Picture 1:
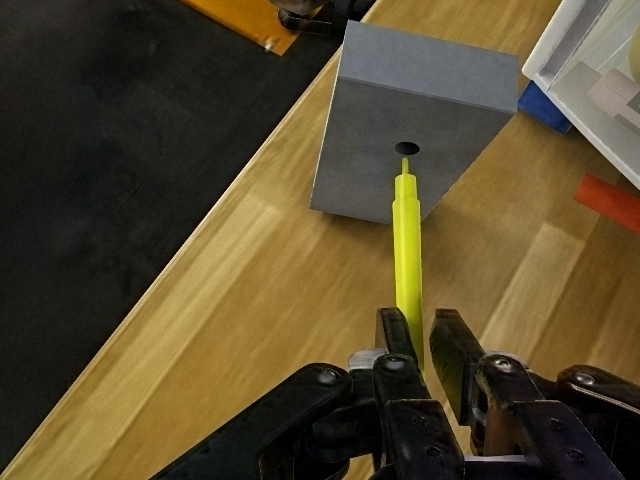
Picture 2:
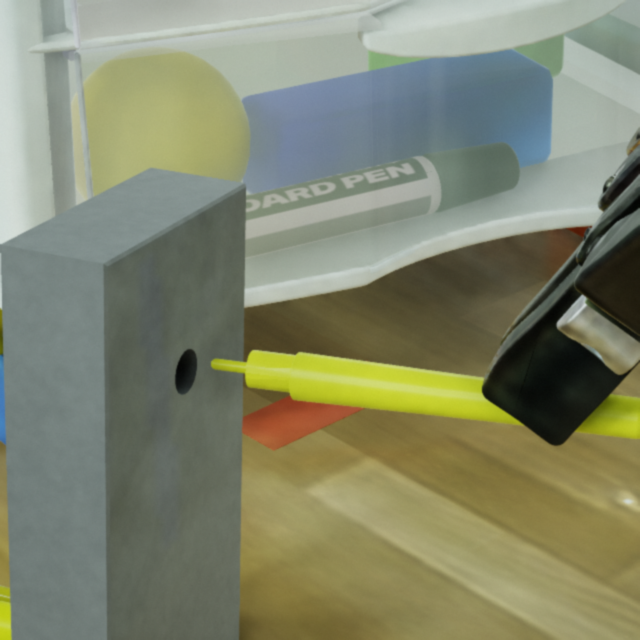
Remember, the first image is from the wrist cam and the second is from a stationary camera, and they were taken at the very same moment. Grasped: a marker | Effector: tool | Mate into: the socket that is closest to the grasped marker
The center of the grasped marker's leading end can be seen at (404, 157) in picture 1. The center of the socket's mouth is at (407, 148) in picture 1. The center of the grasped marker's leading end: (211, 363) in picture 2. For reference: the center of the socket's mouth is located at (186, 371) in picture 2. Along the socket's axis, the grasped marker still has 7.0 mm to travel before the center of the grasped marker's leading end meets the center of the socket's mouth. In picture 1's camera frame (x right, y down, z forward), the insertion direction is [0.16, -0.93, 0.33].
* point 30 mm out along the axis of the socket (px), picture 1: (399, 212)
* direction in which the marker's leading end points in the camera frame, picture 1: [0.03, -0.94, 0.34]
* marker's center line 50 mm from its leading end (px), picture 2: (426, 390)
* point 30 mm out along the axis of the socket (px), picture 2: (305, 396)
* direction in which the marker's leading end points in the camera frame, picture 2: [-0.96, -0.11, 0.27]
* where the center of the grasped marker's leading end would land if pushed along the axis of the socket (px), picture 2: (183, 357)
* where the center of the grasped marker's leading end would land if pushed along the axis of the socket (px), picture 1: (406, 143)

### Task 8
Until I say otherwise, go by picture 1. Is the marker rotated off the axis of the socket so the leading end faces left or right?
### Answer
left

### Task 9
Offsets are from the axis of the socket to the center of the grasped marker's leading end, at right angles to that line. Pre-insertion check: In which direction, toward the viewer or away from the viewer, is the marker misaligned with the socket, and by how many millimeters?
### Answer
Toward the viewer, 4.1 mm

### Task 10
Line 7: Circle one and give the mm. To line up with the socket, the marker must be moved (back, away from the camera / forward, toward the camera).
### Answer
Back, away from the camera, 4.1 mm
